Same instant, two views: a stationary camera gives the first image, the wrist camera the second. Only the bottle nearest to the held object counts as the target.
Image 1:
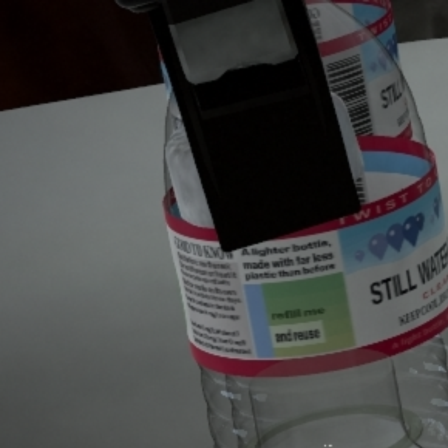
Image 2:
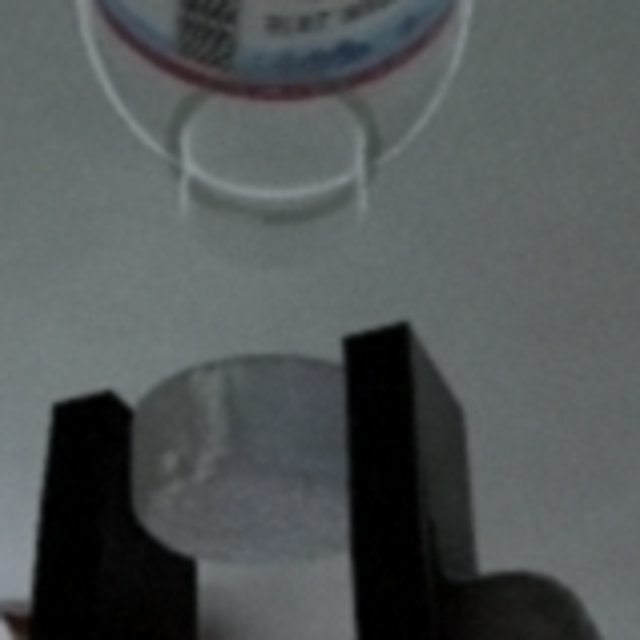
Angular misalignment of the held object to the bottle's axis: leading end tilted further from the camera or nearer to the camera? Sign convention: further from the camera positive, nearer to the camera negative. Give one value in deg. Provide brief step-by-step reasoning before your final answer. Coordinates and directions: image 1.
Leading end at (273, 191)
10 mm back along its center line: (255, 129)
If it were straight, that would be at (261, 128)
The difference has a component of 0.1 px nearer to the camera
At about 1.8 px/mm, that's 0.1 / 1.8 = 0.1 mm
Its back end leans asin(0.1 / 10) = 1° that way, so its leading end points further from the camera
Answer: +1
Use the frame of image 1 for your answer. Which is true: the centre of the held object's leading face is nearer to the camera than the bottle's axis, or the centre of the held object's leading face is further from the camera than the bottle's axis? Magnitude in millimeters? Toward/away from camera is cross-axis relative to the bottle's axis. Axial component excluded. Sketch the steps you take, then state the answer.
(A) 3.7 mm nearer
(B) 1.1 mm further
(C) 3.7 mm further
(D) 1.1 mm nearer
Image 1: leading end at (273, 191), bottle at (320, 375)
Image 2: leading end at (265, 421), bottle at (272, 209)
Let g be the gap along the axis, d the offset away from image 1's camera, and s the offset to the right in image 1
s ≈ -2.1 mm
In image 1 it looks 28.2 mm out along the axis: 0.94 g + 0.33 d = 28.2
In image 2 it looks -0.2 mm across the axis (right is positive): -0.92 d - 0.39 s = -0.2
Solving: g = 29.6 mm, d = 1.1 mm
Answer: B
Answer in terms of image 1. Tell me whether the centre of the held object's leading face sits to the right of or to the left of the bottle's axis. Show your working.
Leading end at (273, 191), bottle at (320, 375)
Gap along the axis ≈ 29.6 mm
Pushed straight on, it lands at (306, 375)
Its miss has a component of 13.7 px to the left
Scale that way ≈ 6.6 px/mm
Offset = 13.7 / 6.6 = 2.1 mm
Answer: left
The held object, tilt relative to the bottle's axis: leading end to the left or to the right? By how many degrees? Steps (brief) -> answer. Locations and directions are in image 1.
Leading end at (273, 191)
10 mm back along its center line: (255, 129)
If it were straight, that would be at (261, 128)
The difference has a component of 6.5 px to the left
At about 6.75 px/mm, that's 6.5 / 6.75 = 1.0 mm
Its back end leans asin(1.0 / 10) = 6° that way, so its leading end points to the right
Answer: right, 6 deg
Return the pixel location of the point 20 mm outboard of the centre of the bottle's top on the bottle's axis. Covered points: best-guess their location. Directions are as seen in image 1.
(298, 251)
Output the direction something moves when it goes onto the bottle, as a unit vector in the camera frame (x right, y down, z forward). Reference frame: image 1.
[0.15, 0.93, 0.33]
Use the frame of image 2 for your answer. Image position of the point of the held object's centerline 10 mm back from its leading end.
(267, 505)
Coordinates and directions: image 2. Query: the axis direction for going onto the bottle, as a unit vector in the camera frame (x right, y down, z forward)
[0.05, -0.62, 0.78]
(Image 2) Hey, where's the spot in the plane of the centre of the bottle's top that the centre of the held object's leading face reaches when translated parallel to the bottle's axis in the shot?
(270, 222)
